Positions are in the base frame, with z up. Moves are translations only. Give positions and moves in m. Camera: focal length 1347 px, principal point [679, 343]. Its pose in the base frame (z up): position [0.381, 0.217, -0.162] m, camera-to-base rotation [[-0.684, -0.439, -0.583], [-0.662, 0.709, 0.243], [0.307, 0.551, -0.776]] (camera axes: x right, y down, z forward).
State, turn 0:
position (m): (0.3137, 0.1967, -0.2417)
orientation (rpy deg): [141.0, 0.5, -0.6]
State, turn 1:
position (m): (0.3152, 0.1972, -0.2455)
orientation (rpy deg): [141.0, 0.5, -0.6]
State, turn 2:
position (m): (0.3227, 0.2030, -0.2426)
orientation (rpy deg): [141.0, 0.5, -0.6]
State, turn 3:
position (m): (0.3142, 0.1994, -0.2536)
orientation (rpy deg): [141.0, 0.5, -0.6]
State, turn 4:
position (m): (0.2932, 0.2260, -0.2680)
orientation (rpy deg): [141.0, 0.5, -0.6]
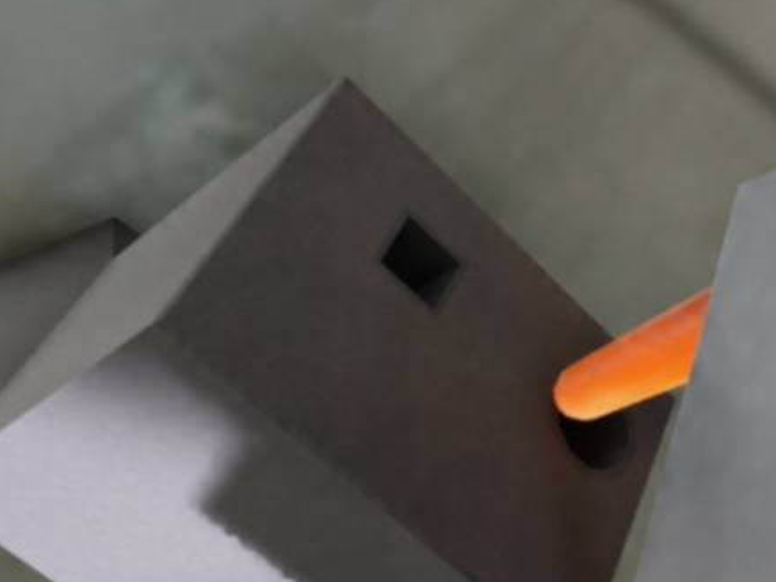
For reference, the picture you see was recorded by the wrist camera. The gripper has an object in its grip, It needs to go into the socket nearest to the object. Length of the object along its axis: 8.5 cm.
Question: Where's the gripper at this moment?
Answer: (0.2932, 0.2260, -0.2680)
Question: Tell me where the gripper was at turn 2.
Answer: (0.3227, 0.2030, -0.2426)
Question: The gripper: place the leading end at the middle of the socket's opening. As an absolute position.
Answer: (0.2874, 0.2277, -0.2687)
